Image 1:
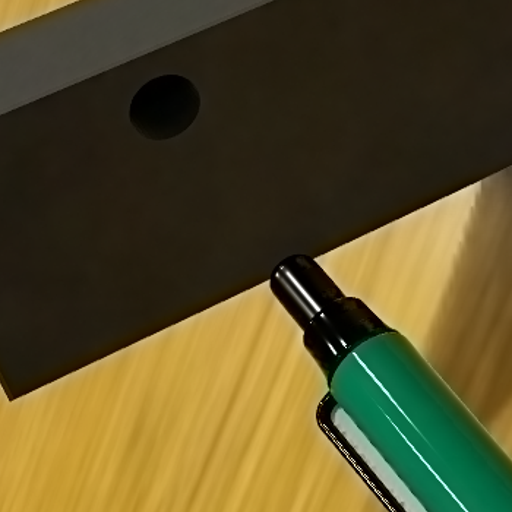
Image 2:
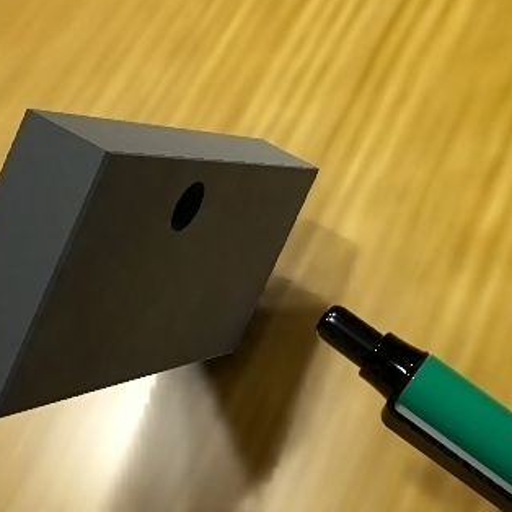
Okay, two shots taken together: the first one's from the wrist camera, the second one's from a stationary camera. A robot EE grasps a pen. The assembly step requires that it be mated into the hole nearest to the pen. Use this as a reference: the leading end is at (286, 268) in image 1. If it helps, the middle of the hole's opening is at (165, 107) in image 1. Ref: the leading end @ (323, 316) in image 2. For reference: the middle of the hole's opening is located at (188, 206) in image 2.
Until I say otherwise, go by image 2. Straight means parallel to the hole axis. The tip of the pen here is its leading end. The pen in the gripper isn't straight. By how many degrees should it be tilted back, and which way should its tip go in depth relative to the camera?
6.9°, tip away from the camera
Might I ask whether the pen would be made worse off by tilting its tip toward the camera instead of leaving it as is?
Yes
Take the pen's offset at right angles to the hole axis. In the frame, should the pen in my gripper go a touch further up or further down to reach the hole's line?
up
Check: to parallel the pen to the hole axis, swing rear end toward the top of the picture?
yes
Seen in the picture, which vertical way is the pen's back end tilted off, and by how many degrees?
Down, 7.3°
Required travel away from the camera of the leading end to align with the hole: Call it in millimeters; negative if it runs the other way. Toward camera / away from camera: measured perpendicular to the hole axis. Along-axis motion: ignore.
-3
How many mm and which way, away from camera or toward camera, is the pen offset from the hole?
3 mm away from the camera.
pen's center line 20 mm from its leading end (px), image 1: (377, 376)
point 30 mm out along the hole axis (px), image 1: (265, 241)
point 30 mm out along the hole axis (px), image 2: (336, 286)
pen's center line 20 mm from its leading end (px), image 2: (420, 386)
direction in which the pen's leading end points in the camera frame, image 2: [-0.81, -0.57, 0.15]
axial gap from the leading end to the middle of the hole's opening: 30 mm
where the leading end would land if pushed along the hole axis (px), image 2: (178, 236)
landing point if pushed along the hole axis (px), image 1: (187, 137)
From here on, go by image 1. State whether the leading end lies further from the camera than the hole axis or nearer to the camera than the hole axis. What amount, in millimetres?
6 mm further
